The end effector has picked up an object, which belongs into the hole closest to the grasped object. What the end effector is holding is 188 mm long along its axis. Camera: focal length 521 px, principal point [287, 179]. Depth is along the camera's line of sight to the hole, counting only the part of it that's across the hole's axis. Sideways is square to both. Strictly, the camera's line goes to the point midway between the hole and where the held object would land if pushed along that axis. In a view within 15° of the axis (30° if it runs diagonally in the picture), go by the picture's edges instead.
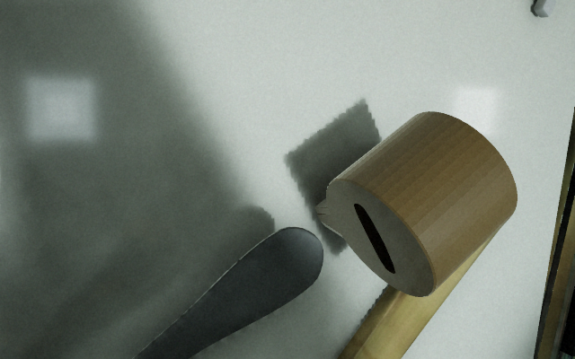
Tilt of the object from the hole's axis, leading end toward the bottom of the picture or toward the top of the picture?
down

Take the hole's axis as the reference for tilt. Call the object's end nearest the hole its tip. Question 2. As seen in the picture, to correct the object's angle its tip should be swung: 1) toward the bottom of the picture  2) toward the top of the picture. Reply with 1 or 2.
2

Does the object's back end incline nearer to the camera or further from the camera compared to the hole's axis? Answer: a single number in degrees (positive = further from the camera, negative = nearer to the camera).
+5.8
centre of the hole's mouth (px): [375, 239]
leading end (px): [319, 241]
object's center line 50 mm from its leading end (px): [177, 343]
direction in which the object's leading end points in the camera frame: [0.81, -0.55, 0.22]
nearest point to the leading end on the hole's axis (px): [343, 267]
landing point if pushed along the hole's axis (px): [351, 214]
